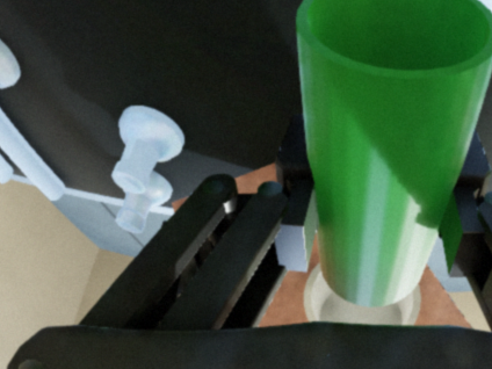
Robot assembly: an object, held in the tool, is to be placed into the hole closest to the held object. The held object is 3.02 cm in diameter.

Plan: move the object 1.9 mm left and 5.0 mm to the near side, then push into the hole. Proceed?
Not yet. Tilt the object's rear end 4.1° to the near side, pivoting on its leading end. Then make that move, and push it straight in.
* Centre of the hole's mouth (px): (362,297)
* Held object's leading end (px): (372,258)
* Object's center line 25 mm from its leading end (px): (377,214)
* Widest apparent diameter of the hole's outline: 102 px
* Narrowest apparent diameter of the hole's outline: 93 px
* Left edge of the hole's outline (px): (311,291)
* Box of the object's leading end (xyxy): [319, 215, 424, 307]
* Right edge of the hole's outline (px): (413,300)
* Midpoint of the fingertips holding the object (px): (382,153)
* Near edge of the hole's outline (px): (357,345)
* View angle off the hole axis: 16.1°
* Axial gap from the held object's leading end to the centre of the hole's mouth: 24.5 mm
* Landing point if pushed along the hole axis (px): (369,284)
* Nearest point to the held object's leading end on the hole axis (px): (363,274)
